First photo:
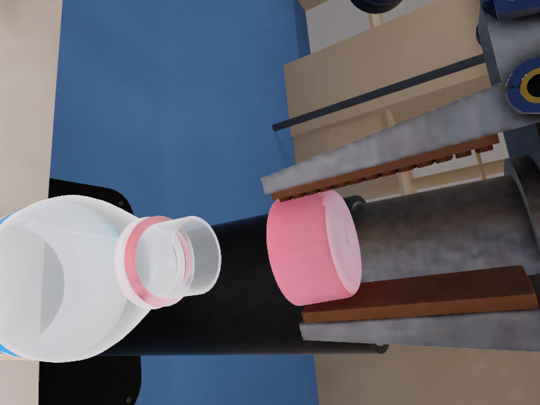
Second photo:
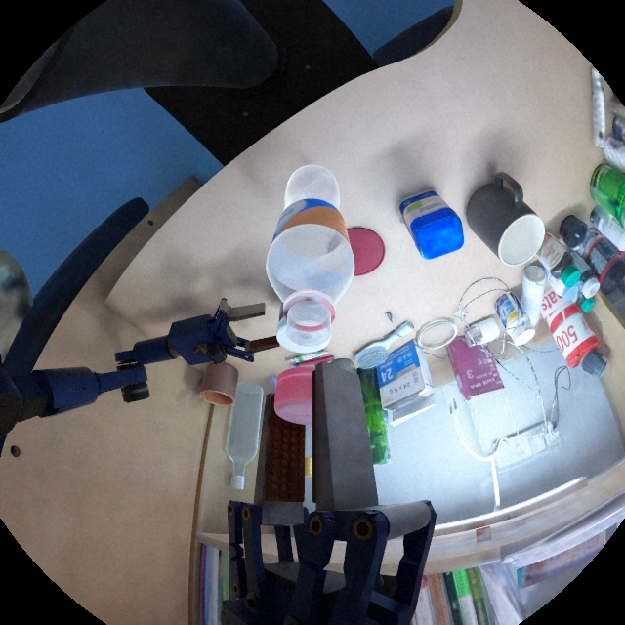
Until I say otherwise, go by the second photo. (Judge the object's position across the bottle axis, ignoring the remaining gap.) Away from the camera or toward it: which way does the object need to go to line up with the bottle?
away
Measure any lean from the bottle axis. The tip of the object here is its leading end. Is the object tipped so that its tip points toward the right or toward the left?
Its tip points toward the right.
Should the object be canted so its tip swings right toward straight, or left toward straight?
Left
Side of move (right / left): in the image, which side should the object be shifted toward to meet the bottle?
Left
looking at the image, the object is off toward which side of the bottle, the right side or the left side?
the right side
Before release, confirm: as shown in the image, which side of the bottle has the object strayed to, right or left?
Right
